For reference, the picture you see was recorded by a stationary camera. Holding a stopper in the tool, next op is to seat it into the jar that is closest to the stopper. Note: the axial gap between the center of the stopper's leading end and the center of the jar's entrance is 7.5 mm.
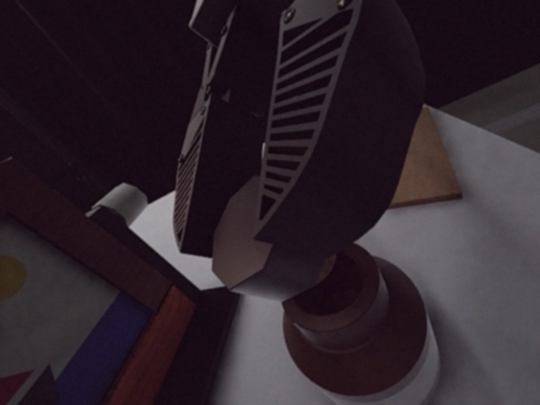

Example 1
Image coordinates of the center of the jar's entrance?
(324, 278)

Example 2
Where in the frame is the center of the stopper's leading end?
(312, 255)

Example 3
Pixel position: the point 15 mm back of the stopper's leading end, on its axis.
(280, 242)

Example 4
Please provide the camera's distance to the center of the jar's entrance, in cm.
8.4 cm

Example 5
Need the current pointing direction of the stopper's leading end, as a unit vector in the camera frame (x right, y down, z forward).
[0.74, 0.39, 0.55]

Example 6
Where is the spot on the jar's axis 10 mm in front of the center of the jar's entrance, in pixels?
(312, 260)

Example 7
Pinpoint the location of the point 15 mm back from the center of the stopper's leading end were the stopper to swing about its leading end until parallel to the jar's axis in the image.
(292, 224)

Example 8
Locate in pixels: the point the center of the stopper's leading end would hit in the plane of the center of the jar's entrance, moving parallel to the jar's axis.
(320, 268)

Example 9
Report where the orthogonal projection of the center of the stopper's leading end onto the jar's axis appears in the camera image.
(315, 265)

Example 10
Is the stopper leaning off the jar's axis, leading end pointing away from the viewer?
yes

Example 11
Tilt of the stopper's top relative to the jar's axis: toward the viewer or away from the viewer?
toward

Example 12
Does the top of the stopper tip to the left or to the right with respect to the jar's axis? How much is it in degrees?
left, 23°

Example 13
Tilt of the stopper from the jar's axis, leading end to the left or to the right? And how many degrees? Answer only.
right, 23°

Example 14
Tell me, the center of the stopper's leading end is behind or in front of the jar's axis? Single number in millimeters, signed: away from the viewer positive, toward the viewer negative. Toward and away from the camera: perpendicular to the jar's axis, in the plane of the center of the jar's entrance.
4

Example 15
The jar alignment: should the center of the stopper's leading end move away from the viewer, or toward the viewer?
toward

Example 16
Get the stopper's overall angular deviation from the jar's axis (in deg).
25°
